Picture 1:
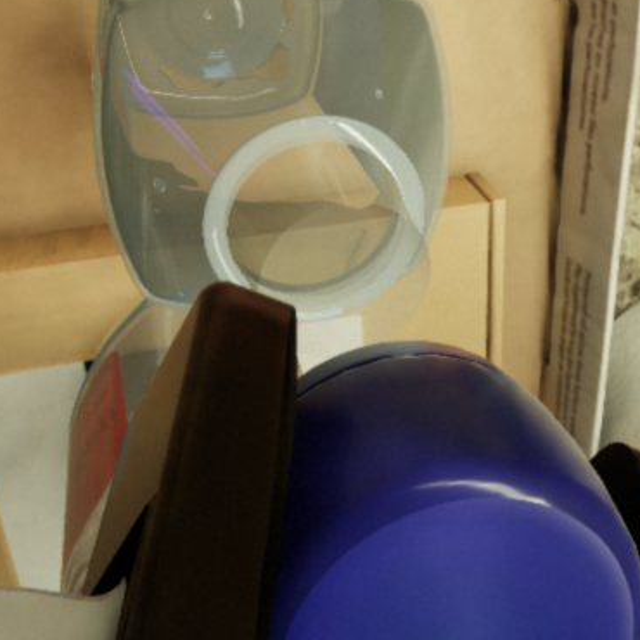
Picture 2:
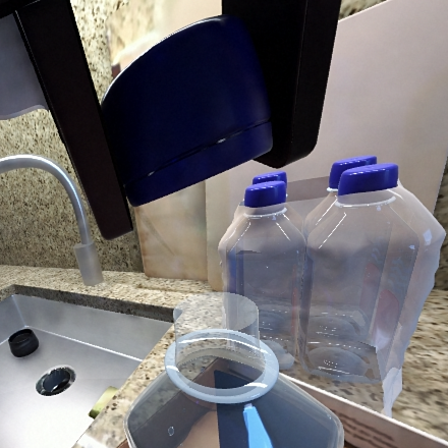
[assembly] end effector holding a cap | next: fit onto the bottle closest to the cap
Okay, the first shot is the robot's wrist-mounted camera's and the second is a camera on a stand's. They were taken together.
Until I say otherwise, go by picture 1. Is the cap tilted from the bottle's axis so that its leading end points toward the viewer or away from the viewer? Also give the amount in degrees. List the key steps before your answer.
If it were straight, the cap would be seen about 46° from end-on
It's seen about 34° from end-on
Its rear end leans 46 - 34 = 12° toward the viewer, so its leading end points away from the viewer
Answer: away, 12 degrees

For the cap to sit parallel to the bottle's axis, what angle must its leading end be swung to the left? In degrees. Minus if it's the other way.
0

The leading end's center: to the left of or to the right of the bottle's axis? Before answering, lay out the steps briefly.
Leading end at (392, 488), bottle at (347, 284)
Gap along the axis ≈ 36.3 mm
Pushed straight on, it lands at (312, 295)
Its miss has a component of 35.9 px to the left
Scale that way ≈ 7.8 px/mm
Offset = 35.9 / 7.8 = 4.6 mm
Answer: left
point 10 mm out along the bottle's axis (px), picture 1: (367, 324)
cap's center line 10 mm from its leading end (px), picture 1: (419, 554)
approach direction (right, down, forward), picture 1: [-0.30, -0.42, 0.86]
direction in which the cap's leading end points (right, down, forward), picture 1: [-0.23, -0.25, 0.94]
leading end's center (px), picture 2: (195, 181)
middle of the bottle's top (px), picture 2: (213, 310)
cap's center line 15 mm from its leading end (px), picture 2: (174, 108)
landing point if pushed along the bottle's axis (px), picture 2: (206, 318)

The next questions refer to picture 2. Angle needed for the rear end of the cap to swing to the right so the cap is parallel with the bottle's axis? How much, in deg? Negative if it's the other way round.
11

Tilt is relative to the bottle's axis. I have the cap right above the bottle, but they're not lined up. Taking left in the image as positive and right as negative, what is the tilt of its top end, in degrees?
11°

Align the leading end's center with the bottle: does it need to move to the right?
yes

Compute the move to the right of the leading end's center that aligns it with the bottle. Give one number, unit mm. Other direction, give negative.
2.0
